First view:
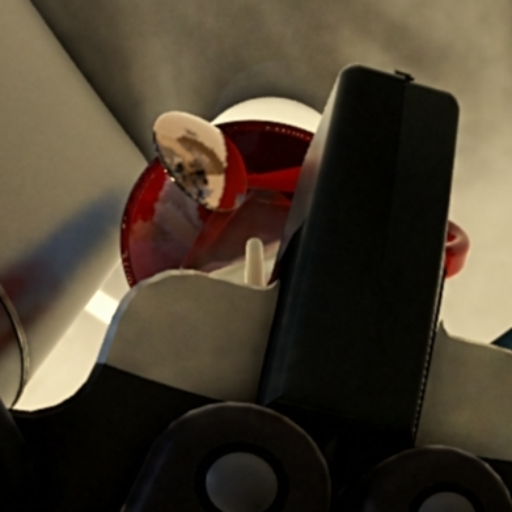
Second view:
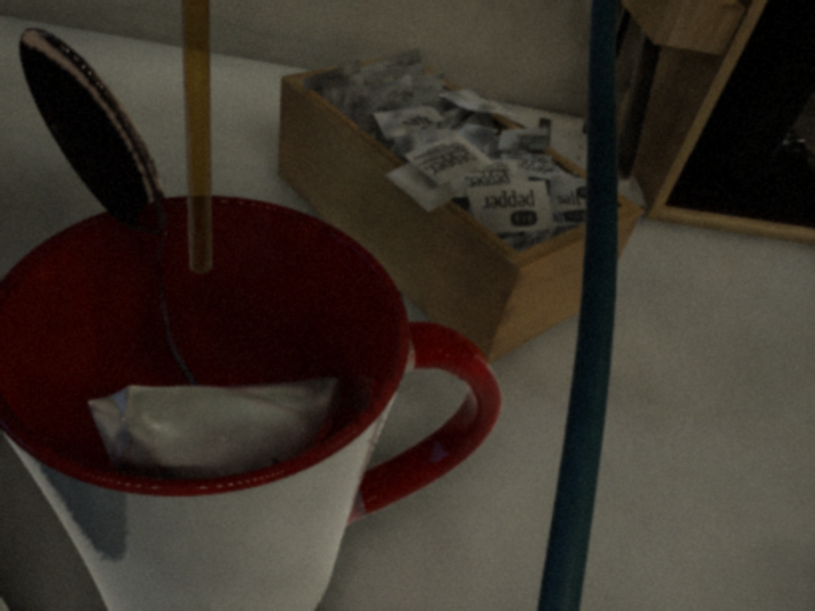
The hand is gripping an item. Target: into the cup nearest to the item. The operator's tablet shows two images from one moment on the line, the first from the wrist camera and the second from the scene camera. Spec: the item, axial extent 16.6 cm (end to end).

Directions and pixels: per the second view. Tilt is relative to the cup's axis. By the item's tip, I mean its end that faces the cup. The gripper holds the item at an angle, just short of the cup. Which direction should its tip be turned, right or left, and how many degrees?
Right, 2 degrees
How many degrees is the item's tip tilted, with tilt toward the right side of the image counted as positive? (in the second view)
-2°
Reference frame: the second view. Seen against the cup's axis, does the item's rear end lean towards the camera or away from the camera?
away
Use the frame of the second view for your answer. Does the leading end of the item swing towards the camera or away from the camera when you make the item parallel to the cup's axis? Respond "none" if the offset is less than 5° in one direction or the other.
away
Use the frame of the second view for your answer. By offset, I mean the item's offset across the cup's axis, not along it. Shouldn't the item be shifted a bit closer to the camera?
Yes
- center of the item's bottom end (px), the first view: (254, 244)
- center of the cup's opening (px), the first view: (255, 255)
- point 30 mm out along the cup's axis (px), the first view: (247, 293)
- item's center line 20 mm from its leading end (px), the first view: (254, 259)
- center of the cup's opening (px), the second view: (210, 310)
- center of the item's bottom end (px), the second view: (201, 268)
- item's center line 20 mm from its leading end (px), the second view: (199, 184)
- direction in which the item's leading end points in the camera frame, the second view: [-0.16, 0.82, 0.55]
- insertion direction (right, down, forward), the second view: [-0.16, 0.72, 0.68]
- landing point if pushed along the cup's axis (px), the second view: (202, 292)
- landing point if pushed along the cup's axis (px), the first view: (256, 237)
